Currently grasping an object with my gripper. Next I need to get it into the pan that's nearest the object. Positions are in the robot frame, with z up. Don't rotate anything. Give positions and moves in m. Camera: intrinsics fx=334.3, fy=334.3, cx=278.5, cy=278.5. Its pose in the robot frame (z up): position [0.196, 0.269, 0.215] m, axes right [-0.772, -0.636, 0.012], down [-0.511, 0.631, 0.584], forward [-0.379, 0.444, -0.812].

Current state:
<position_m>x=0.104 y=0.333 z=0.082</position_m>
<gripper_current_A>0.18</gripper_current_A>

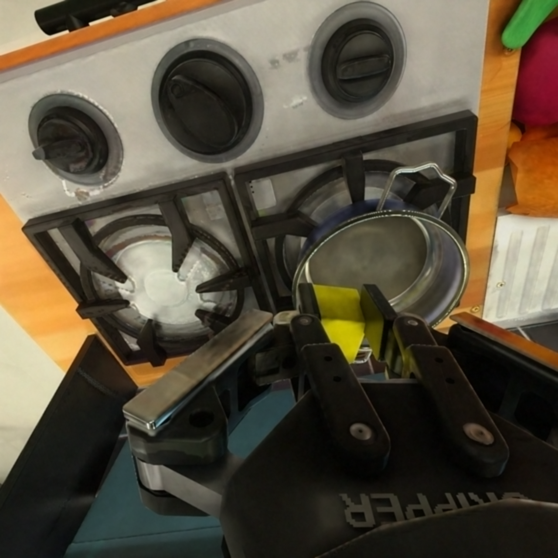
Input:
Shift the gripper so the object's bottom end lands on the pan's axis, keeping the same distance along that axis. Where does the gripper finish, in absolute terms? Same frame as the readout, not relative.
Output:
x=0.085 y=0.308 z=0.082
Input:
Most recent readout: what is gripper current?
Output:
0.18 A
